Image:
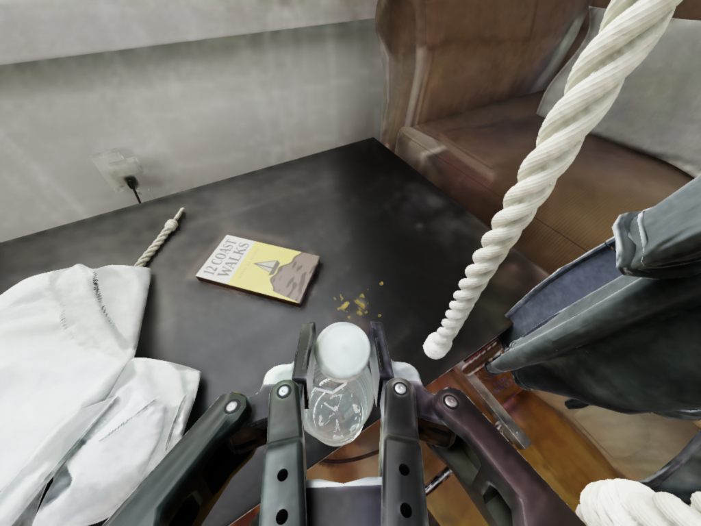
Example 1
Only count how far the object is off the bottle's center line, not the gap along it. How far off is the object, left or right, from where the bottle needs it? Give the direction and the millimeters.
8.2 mm right
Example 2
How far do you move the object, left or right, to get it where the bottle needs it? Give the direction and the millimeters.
8.2 mm left
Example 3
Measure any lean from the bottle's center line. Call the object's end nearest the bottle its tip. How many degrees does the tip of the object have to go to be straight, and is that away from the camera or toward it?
5°, toward the camera
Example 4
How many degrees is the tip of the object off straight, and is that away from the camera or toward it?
5°, away from the camera
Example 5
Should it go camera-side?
Yes.
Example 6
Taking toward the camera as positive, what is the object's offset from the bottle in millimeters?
-4.7 mm
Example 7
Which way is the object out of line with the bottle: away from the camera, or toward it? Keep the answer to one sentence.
It is out of line away from the camera.
